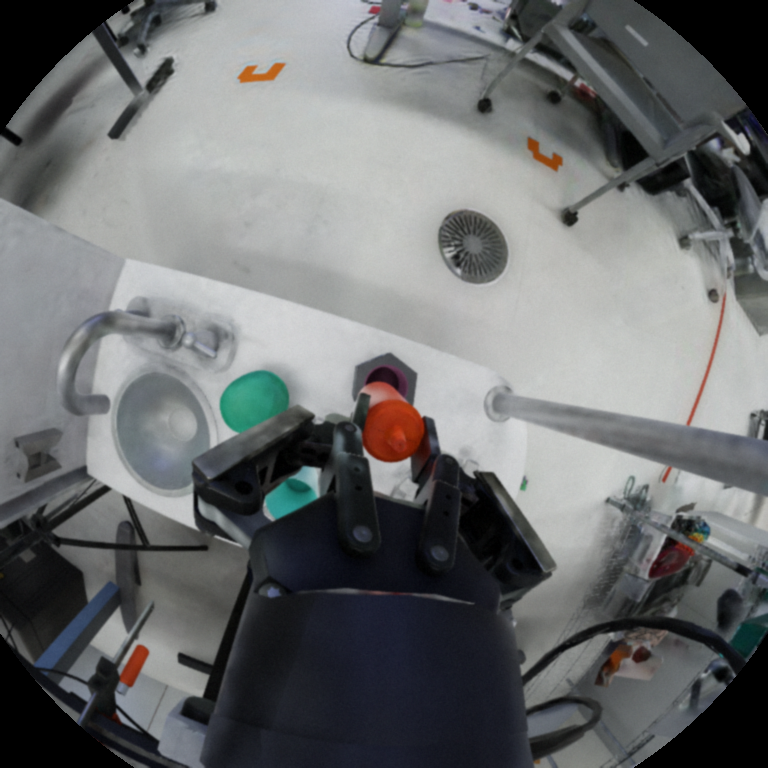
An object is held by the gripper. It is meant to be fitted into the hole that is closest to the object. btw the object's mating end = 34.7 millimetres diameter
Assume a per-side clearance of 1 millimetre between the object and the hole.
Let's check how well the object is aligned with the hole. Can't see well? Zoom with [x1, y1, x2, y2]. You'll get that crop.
[300, 350, 420, 470]
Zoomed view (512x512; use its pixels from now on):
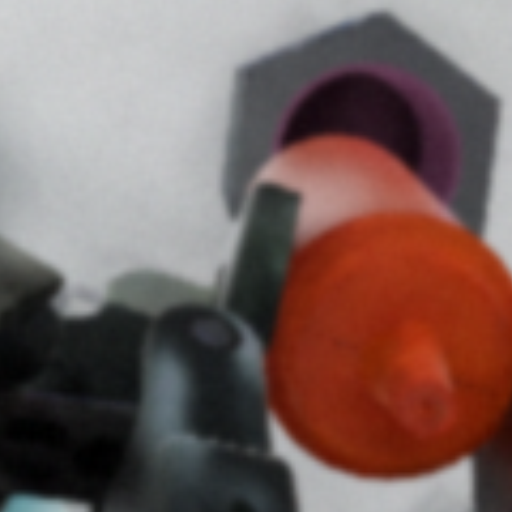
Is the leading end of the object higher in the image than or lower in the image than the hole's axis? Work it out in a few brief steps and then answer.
Leading end at [333, 227], hole at [367, 158]
Gap along the axis ≈ 27.8 mm
Pushed straight in, it lands at [318, 210]
Its miss has a component of 51.4 px down in the image
Scale that way ≈ 4.81 px/mm
Offset = 51.4 / 4.81 = 10.7 mm
Answer: Lower
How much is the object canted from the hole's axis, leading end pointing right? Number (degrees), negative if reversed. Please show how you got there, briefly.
Leading end at [333, 227]
50 mm back along its center line: [363, 288]
If it were straight, that would be at [371, 267]
The difference has a component of 7.2 px left
At about 6.6 px/mm, that's 7.2 / 6.6 = 1.1 mm
Its back end leans asin(1.1 / 50) = 1° that way, so its leading end points right
Answer: 1
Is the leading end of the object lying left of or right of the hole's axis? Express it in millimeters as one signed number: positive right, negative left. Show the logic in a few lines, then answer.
Leading end at [333, 227], hole at [367, 158]
Gap along the axis ≈ 27.8 mm
Pushed straight in, it lands at [318, 210]
Its miss has a component of 49.2 px left
Scale that way ≈ 4.8 px/mm
Offset = 49.2 / 4.8 = 10.3 mm
Answer: -10.3
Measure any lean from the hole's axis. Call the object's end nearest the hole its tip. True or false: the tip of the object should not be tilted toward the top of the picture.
True
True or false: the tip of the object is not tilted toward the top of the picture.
False
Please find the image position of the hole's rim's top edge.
[367, 70]
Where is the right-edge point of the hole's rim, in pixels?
[454, 158]
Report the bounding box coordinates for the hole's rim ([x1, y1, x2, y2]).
[279, 70, 454, 246]
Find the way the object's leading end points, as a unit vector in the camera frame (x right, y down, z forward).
[-0.11, -0.12, 0.99]
